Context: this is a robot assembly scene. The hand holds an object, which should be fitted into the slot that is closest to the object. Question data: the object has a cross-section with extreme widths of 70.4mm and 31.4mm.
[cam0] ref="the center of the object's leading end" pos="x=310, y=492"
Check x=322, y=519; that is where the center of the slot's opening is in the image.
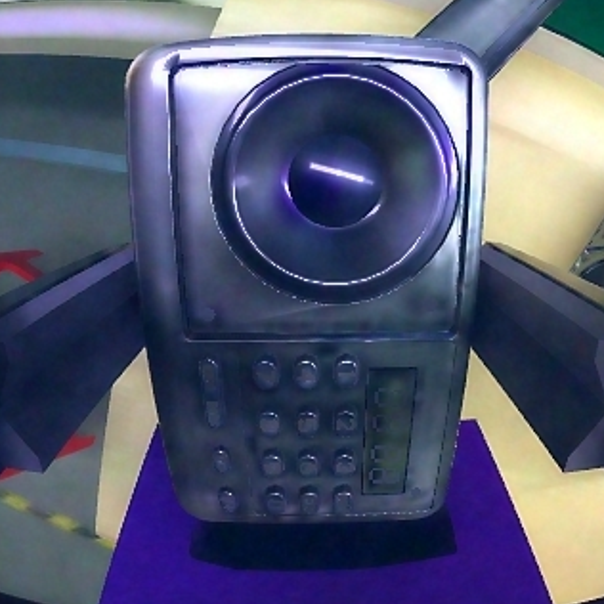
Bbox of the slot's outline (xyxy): [184, 470, 462, 567]
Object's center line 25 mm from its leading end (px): x=308, y=417
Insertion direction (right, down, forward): [-0.02, 0.87, 0.49]
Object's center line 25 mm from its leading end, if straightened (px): x=309, y=425
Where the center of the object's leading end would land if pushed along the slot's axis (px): x=310, y=505
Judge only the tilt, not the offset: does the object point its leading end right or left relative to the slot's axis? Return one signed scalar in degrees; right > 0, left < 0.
1
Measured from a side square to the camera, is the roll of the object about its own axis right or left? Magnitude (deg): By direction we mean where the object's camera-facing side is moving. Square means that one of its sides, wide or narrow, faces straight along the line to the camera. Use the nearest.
1° left
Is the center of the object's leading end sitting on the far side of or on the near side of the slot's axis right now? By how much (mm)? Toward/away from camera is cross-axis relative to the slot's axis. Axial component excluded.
5.0 mm to the far side
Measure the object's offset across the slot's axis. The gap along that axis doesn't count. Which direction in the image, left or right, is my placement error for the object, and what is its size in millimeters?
Left, 3.4 mm
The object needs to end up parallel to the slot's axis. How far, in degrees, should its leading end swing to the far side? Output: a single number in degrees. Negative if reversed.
8
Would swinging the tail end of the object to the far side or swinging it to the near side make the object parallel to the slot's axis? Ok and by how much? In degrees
8° to the near side
